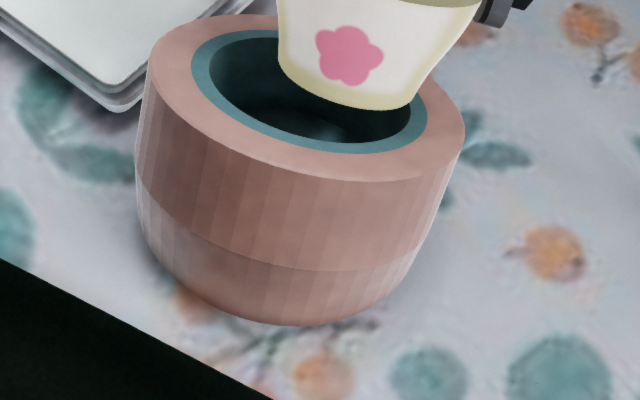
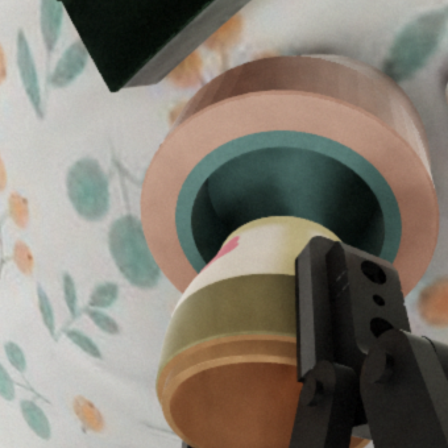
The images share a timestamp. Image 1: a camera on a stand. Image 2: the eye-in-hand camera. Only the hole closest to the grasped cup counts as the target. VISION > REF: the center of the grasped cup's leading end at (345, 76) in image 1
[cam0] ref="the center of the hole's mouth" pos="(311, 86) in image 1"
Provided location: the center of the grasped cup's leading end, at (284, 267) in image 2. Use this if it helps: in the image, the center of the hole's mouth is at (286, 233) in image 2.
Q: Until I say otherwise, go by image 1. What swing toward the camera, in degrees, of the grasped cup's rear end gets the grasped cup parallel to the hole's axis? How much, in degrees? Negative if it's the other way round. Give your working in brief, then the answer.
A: If it were straight, the grasped cup would be seen about 65° from end-on
It's seen about 68° from end-on
Its rear end leans 68 - 65 = 3° away from the camera, so its leading end points toward the camera
Answer: +3

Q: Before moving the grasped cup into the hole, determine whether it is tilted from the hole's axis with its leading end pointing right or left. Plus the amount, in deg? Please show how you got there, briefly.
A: Leading end at (345, 76)
20 mm back along its center line: (365, 11)
If it were straight, that would be at (364, 12)
The difference has a component of 1.0 px right
At about 3.65 px/mm, that's 1.0 / 3.65 = 0.3 mm
Its rear end leans asin(0.3 / 20) = 1° that way, so its leading end points left
Answer: Left, 1°

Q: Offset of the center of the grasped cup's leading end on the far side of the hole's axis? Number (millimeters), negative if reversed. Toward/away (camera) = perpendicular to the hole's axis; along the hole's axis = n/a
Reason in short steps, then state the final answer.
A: Image 1: leading end at (345, 76), hole at (311, 86)
Image 2: leading end at (284, 267), hole at (286, 233)
Let g be the gap along the axis, d the offset away from image 1's camera, and s the offset to the right in image 1
s ≈ 8.7 mm
In image 1 it looks 5.3 mm out along the axis: 0.9 g + 0.44 d - 0.01 s = 5.3
In image 2 it looks 0.9 mm across the axis (right is positive): 0.87 d - 0.5 s = 0.9
Solving: g = 3.0 mm, d = 6.0 mm
Answer: +6.0
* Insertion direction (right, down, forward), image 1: [-0.24, 0.80, 0.55]
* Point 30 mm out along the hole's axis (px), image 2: (276, 302)
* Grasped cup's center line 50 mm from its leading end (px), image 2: (271, 403)
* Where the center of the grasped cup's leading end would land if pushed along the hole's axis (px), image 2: (285, 260)
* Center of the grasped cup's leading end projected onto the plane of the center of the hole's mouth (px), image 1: (343, 85)
